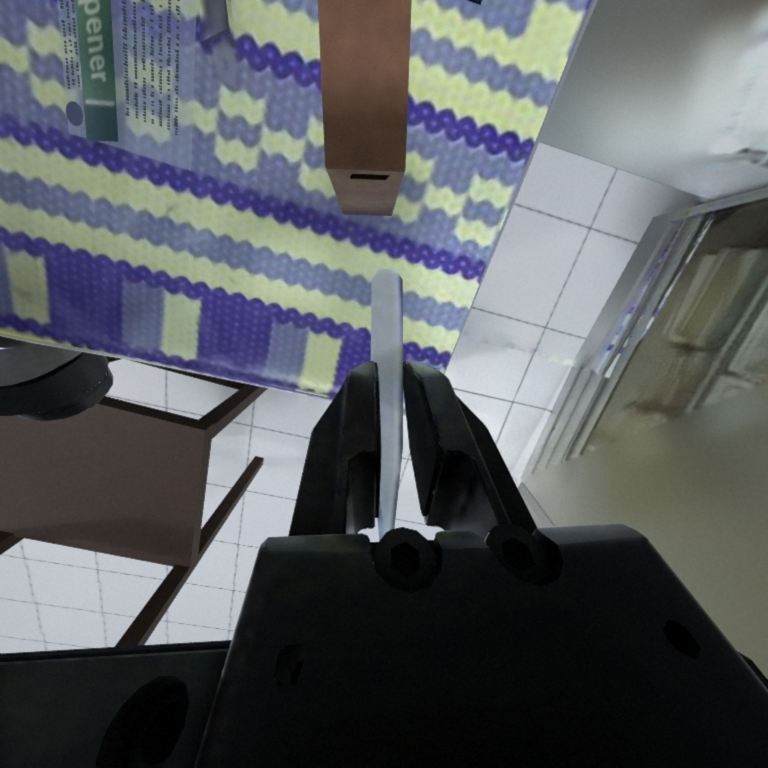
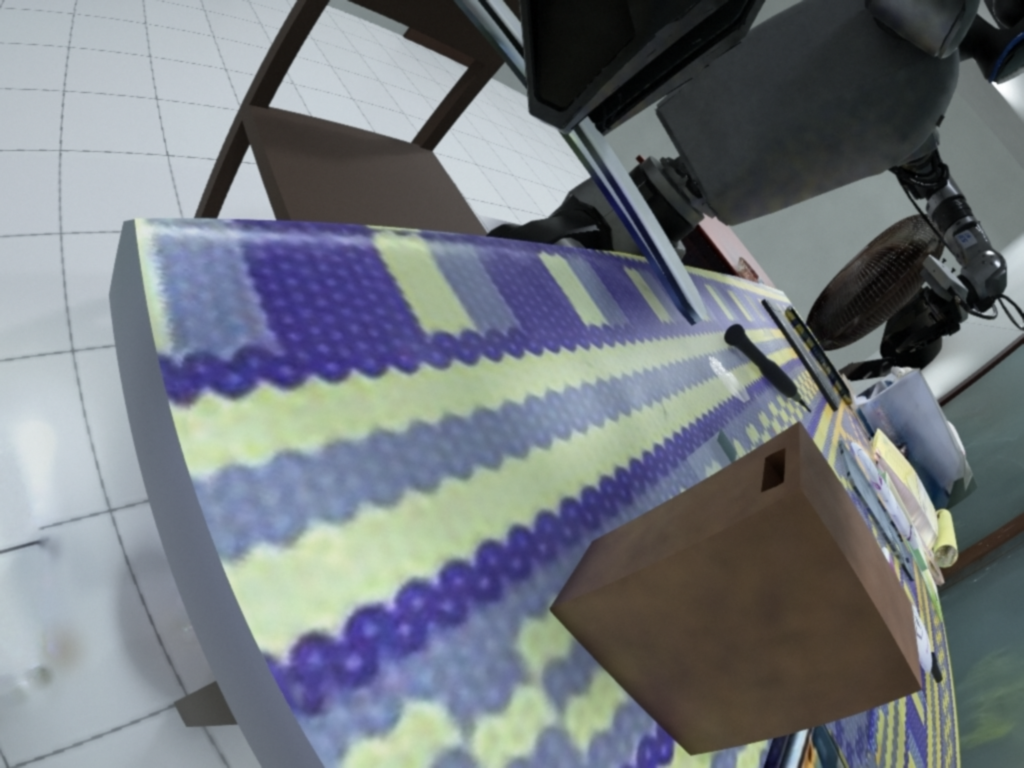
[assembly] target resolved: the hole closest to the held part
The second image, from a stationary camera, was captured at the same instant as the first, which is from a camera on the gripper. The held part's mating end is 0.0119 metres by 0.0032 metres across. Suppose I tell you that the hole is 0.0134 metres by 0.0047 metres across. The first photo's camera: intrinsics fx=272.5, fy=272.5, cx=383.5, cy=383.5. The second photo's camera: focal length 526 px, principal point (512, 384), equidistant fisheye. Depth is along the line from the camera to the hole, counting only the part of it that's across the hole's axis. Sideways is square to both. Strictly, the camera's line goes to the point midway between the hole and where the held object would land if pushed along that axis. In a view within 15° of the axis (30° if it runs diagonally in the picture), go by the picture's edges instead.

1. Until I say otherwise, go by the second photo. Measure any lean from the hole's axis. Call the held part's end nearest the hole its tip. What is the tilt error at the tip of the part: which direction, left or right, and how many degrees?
Left, 9°
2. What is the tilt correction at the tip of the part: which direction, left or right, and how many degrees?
Right, 9°
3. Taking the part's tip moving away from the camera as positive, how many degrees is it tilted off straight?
3°
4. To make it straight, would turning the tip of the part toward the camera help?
Yes
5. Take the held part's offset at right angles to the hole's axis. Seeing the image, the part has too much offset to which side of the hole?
The right
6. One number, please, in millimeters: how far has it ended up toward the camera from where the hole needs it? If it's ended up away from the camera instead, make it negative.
+8.0 mm
